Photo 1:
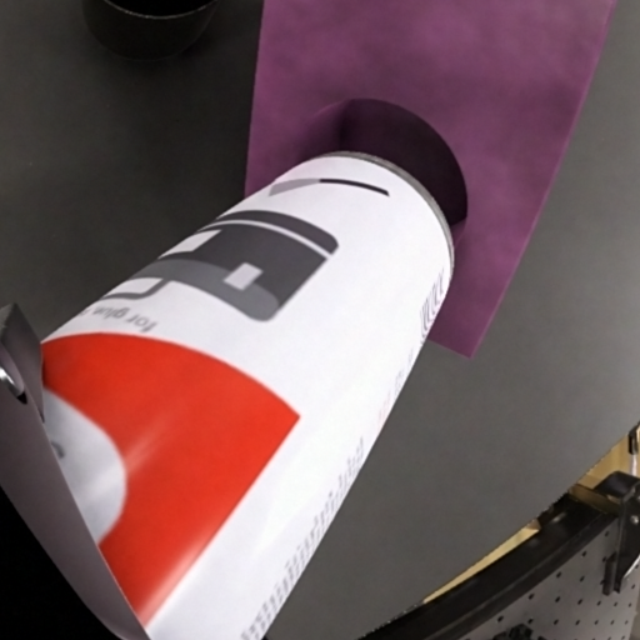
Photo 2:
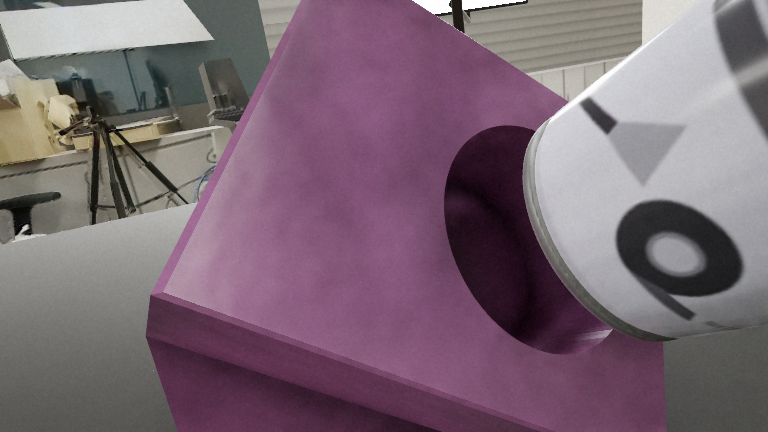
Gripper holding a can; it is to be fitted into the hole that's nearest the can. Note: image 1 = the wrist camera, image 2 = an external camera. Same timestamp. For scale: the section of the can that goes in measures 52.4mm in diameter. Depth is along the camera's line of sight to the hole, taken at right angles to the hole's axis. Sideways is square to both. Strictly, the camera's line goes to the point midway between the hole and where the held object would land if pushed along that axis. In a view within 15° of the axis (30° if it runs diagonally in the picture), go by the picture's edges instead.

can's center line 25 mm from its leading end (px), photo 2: (740, 163)
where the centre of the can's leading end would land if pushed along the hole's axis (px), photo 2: (574, 234)
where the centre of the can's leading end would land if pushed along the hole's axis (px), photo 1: (374, 227)
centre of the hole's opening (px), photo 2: (544, 231)
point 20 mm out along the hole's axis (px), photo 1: (337, 226)

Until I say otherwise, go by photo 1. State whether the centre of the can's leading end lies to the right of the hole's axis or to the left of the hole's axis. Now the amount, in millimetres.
right, 7 mm
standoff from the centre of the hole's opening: 12 mm
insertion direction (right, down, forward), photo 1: [0.47, -0.45, 0.76]
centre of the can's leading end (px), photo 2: (618, 218)

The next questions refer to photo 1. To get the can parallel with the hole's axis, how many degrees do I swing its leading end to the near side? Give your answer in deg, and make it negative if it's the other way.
4
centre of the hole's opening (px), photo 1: (371, 195)

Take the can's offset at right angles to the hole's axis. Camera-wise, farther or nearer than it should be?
Farther

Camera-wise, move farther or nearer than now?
Nearer
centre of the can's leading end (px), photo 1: (356, 247)
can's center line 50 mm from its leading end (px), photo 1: (255, 362)

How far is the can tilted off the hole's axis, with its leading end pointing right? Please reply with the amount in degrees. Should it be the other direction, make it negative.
-1
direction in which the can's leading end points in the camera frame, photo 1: [0.42, -0.43, 0.80]

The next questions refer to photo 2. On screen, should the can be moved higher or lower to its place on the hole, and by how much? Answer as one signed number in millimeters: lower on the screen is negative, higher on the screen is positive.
+3 mm

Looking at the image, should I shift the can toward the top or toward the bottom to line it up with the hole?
Shift it toward the top of the image.
